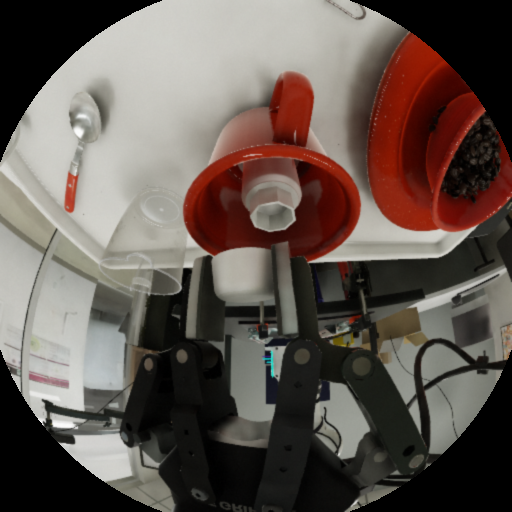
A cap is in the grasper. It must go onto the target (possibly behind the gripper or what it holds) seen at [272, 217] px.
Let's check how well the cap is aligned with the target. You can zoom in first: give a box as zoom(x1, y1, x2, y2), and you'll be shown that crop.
zoom(150, 130, 350, 330)
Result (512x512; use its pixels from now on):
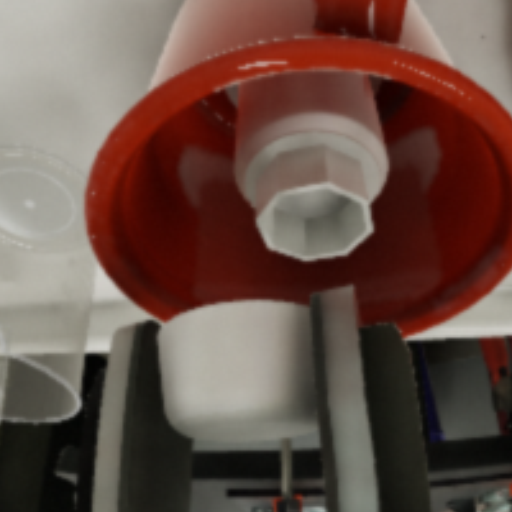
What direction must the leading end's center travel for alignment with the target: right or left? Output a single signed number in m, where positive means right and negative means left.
0.0137
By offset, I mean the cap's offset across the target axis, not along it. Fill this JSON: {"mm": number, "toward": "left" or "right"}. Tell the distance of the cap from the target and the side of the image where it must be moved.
{"mm": 13.7, "toward": "right"}
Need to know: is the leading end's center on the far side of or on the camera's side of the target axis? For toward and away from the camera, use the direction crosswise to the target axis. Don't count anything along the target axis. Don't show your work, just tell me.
Camera's side
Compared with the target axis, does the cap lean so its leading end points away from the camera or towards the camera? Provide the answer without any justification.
Towards
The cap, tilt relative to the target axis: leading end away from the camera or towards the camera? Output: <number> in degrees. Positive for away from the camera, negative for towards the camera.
-7.6
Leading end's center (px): (247, 337)
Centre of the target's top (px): (314, 225)
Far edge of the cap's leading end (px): (252, 363)
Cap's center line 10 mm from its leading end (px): (250, 391)
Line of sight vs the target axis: 49.2 degrees
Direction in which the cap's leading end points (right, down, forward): [-0.07, -0.93, 0.37]
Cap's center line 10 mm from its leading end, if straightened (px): (245, 389)
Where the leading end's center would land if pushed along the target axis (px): (250, 215)
